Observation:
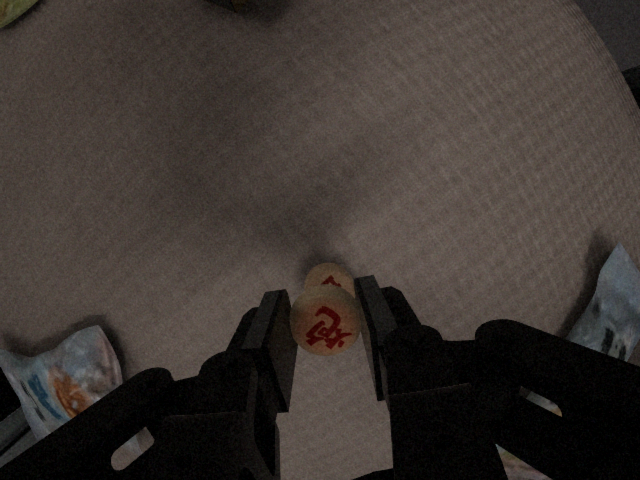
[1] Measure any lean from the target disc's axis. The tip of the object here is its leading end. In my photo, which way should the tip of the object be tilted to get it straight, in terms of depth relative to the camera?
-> Away from the camera
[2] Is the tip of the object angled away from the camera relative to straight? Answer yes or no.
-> no
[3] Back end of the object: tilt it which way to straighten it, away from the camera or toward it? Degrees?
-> Toward the camera, 5.1°
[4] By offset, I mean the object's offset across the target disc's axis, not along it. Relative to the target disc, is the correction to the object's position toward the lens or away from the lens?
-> Away from the lens
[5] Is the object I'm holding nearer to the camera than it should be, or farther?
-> It's nearer than it should be.
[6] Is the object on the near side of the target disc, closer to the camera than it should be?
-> Yes
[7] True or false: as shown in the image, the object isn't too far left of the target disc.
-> False
